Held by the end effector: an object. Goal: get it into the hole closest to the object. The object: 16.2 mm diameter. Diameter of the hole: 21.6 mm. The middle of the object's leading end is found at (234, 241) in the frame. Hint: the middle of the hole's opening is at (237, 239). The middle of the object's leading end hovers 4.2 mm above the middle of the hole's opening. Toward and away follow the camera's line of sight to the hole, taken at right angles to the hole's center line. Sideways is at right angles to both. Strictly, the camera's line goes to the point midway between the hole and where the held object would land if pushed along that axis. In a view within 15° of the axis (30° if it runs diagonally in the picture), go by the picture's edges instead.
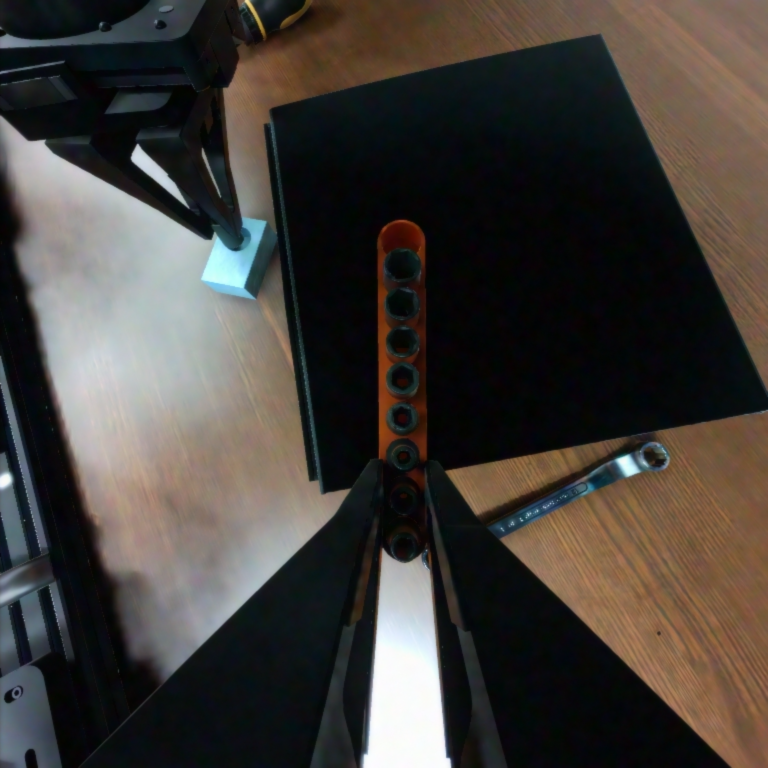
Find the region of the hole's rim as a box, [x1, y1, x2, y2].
[224, 226, 251, 251]
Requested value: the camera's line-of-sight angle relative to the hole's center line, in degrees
47 degrees
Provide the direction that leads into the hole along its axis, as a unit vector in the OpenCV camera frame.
[0.07, 0.18, 0.98]
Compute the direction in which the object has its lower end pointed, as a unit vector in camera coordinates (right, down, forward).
[0.06, 0.39, 0.92]
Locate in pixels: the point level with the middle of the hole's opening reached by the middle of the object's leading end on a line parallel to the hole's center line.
(237, 244)
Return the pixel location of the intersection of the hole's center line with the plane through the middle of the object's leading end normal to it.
(234, 235)
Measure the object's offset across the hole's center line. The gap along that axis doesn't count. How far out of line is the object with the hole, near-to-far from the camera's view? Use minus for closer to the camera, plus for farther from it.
-4.0 mm
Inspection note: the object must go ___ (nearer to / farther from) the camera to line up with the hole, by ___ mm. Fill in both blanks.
Farther from, 4.0 mm
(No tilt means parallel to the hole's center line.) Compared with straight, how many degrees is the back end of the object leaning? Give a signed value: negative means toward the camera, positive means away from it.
+9°
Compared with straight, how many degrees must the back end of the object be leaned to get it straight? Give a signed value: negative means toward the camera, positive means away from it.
-9°
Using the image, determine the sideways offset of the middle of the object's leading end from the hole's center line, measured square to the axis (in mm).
5.0 mm
